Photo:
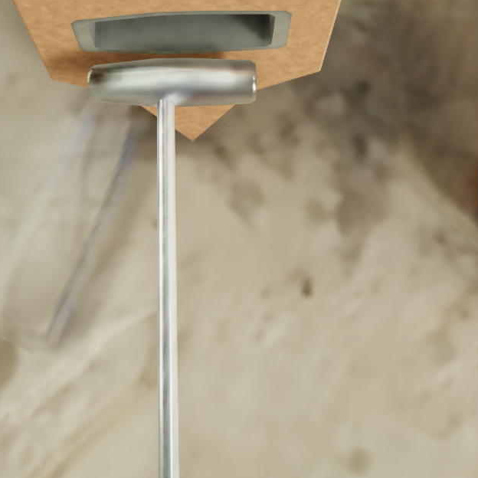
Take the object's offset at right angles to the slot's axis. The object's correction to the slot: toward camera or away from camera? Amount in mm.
Toward camera, 4 mm.

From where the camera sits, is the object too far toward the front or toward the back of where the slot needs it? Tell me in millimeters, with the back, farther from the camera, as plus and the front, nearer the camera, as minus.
+4 mm

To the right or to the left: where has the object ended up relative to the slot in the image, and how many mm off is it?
To the left, 2 mm
